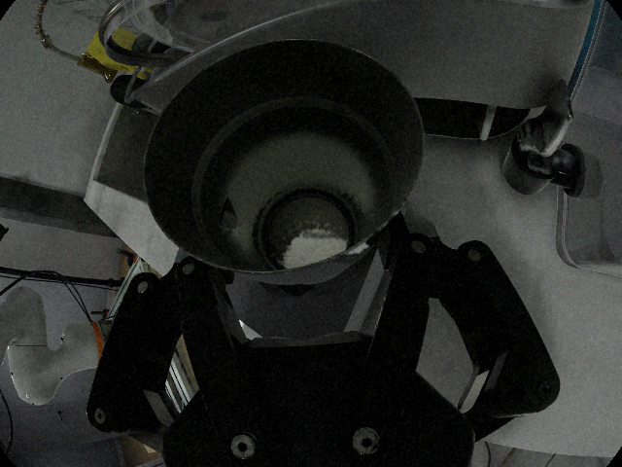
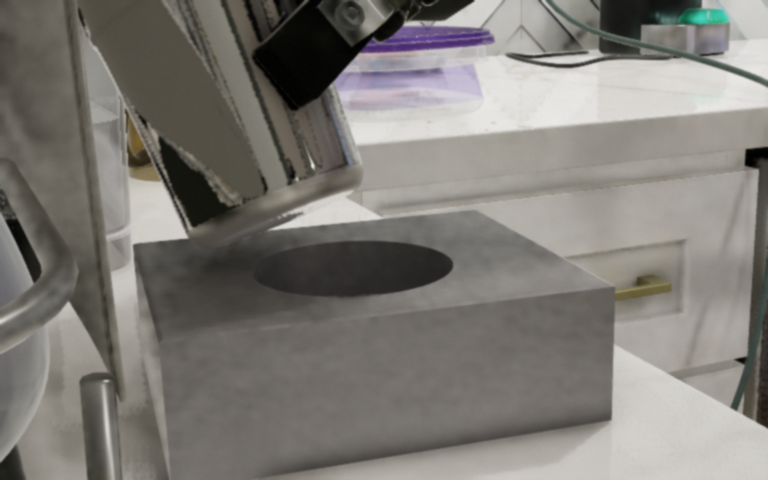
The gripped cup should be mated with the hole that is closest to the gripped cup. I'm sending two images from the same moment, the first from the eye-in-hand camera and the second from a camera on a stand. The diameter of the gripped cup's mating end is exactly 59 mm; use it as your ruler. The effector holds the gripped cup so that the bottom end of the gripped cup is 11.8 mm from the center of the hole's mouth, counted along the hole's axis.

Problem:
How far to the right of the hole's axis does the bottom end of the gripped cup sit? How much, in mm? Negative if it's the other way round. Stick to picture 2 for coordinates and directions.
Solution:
-20.2

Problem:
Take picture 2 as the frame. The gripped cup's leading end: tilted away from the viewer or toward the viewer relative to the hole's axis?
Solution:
Toward

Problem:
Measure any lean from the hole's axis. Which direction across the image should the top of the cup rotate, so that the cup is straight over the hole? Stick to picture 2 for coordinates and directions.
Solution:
Right

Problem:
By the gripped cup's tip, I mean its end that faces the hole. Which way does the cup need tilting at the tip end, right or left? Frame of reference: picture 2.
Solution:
Left

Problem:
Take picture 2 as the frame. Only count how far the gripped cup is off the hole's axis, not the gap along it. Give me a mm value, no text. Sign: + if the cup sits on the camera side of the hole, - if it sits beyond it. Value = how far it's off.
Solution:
-14.6
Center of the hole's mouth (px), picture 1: [285, 251]
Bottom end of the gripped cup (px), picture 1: [308, 234]
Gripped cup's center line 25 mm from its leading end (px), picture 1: [303, 220]
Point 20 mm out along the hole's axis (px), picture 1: [266, 249]
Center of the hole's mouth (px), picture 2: [352, 266]
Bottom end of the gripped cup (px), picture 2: [283, 219]
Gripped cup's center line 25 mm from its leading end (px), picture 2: [252, 143]
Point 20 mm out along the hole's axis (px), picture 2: [350, 200]
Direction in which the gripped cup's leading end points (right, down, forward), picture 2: [0.37, 0.93, -0.01]
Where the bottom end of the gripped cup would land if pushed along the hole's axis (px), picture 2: [285, 256]
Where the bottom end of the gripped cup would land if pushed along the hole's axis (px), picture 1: [318, 237]

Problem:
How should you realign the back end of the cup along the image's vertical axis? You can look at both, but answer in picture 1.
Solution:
Tilt it down
